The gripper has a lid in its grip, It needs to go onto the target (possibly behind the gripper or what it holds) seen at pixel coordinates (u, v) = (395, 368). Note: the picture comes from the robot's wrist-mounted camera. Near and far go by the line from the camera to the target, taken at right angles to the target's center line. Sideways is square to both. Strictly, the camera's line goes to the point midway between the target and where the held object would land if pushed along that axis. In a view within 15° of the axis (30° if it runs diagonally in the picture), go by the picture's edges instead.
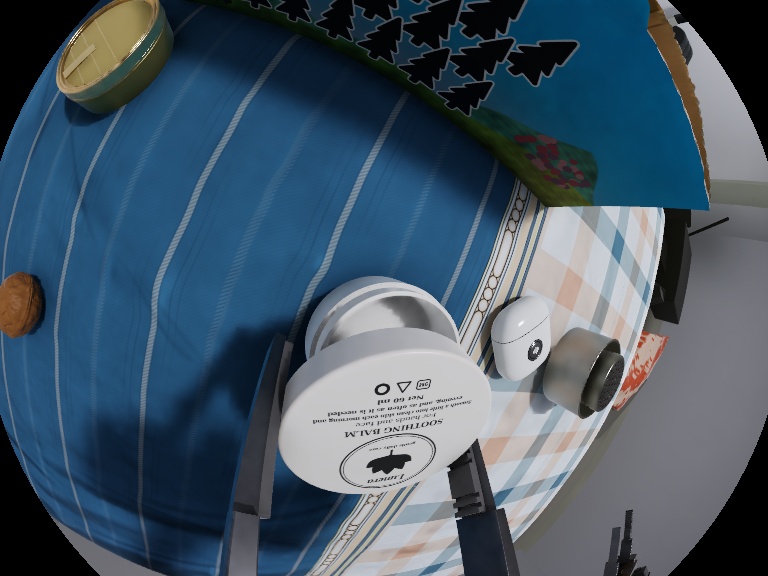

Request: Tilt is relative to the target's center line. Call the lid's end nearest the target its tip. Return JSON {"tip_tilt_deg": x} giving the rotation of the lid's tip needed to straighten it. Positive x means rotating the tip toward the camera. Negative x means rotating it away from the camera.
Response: {"tip_tilt_deg": -7}

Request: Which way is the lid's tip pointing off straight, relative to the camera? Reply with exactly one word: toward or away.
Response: toward

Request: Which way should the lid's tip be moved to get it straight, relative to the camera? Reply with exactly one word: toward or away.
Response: away

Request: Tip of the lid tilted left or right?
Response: Right

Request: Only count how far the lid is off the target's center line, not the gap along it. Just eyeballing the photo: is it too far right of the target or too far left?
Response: It's too far left.
